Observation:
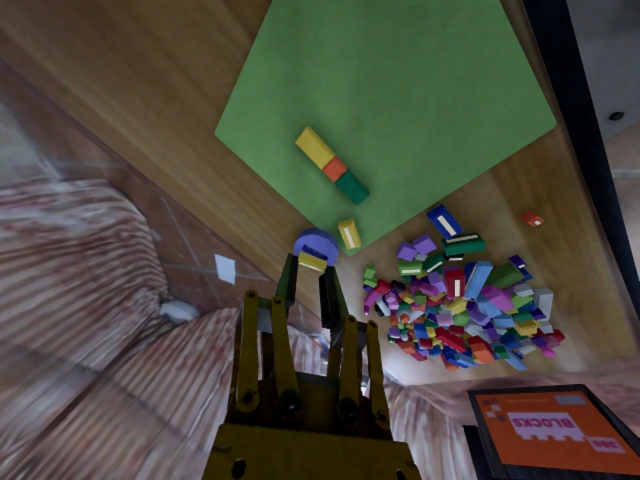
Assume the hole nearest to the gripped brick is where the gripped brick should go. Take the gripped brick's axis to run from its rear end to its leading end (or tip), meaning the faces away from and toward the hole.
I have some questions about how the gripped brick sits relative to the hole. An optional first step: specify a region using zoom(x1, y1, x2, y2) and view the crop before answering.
zoom(260, 200, 360, 300)
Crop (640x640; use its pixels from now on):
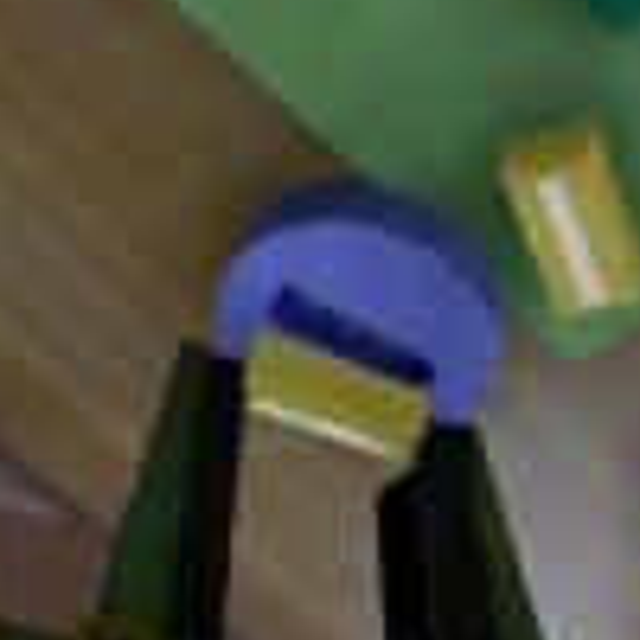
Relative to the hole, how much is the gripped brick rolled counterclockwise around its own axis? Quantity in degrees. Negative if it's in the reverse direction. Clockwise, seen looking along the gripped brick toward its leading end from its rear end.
1
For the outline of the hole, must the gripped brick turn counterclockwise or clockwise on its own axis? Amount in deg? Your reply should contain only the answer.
clockwise, 1°
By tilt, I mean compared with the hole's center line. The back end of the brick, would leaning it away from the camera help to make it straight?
No
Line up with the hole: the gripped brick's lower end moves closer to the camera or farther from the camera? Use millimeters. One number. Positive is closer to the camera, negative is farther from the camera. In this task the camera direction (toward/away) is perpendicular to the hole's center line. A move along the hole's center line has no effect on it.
-5.3
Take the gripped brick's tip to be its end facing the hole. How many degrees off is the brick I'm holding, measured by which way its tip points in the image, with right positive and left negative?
-9°
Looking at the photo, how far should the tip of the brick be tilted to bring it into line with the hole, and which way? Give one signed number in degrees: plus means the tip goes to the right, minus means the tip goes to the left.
9°
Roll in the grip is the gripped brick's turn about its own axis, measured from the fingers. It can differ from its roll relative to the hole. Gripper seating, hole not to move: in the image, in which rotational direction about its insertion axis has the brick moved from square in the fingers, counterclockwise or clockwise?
Clockwise
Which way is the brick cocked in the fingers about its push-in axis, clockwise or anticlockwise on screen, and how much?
clockwise, 4°
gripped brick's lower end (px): (335, 374)
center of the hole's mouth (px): (351, 341)
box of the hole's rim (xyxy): [264, 283, 439, 397]
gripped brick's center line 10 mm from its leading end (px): (329, 420)
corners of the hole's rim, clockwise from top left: (284, 283), (439, 368), (416, 397), (264, 314)
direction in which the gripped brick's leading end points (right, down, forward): [0.08, -0.70, 0.71]
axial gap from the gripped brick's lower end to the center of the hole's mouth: 15.6 mm
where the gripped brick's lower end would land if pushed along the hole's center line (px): (355, 319)
